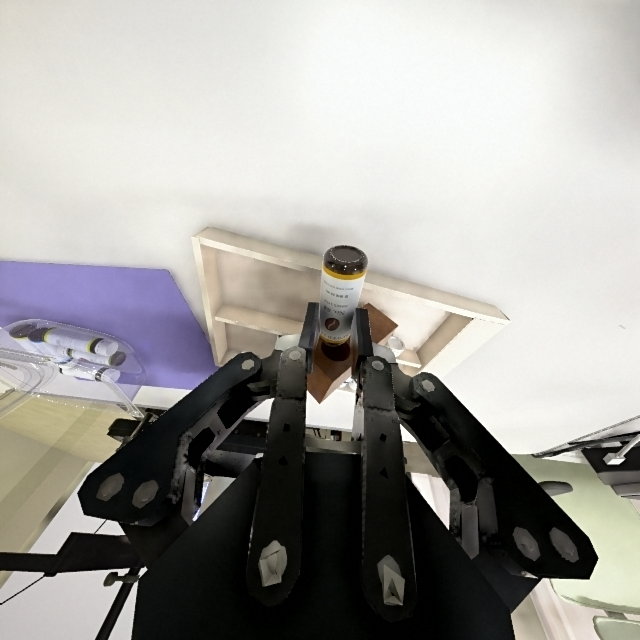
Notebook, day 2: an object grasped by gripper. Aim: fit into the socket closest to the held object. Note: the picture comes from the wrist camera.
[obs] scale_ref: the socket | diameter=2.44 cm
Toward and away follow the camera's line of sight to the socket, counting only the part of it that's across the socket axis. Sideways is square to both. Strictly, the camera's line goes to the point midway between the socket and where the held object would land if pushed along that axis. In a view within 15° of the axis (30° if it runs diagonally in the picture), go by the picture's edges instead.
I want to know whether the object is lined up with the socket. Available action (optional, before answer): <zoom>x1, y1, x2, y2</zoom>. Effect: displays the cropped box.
<zoom>280, 240, 440, 400</zoom>
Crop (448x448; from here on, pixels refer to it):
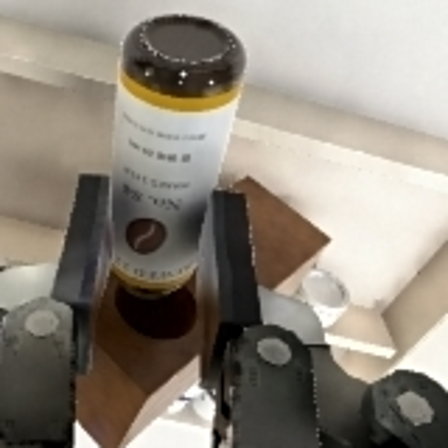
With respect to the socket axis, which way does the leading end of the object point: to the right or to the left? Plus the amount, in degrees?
9° right
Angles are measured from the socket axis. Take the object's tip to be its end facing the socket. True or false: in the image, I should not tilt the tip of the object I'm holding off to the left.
False
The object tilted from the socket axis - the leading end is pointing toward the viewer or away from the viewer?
Away
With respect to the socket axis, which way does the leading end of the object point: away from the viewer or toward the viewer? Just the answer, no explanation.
Away
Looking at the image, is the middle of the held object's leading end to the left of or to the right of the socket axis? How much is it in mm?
5.4 mm left
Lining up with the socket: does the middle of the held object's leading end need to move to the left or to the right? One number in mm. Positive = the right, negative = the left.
5.4
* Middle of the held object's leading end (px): [147, 274]
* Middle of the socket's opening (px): [156, 302]
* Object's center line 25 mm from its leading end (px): [158, 209]
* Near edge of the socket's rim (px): [141, 333]
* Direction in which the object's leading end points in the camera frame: [-0.06, 0.68, 0.73]
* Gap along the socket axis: 8.8 mm
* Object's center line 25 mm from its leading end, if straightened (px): [178, 208]
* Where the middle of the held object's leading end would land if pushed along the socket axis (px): [138, 294]
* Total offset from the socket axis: 5.4 mm
